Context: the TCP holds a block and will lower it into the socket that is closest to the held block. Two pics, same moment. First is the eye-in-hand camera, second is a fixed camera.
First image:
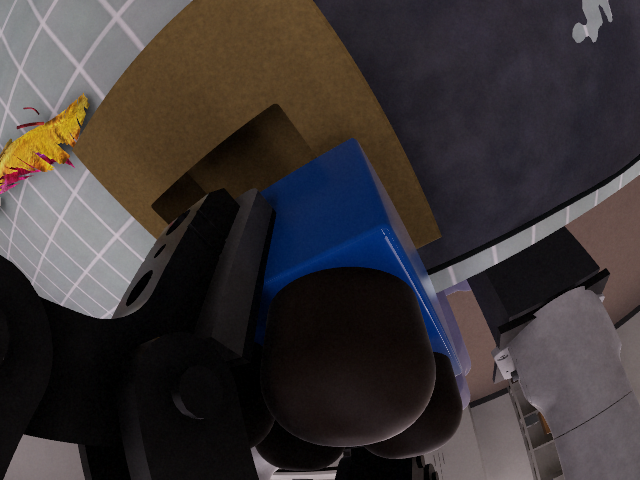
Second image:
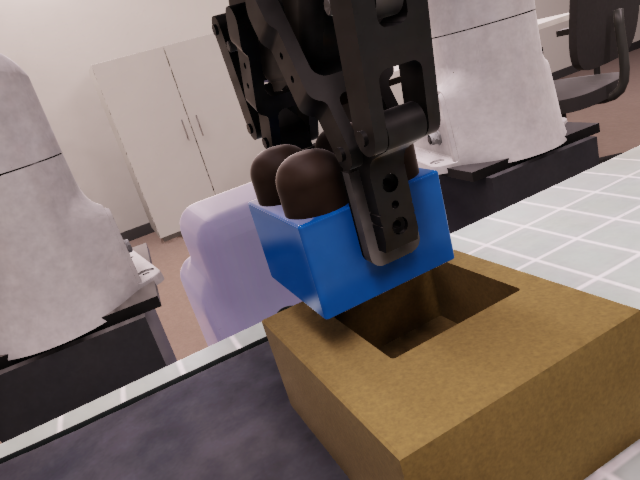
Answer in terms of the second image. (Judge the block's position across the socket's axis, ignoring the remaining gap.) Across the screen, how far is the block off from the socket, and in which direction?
20.5 mm to the left
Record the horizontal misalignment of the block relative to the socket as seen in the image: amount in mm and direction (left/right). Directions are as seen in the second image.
20.5 mm left
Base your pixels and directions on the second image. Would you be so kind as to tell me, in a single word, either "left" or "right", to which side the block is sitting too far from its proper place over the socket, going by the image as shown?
left
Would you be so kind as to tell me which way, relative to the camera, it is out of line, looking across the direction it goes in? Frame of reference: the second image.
Away from the camera
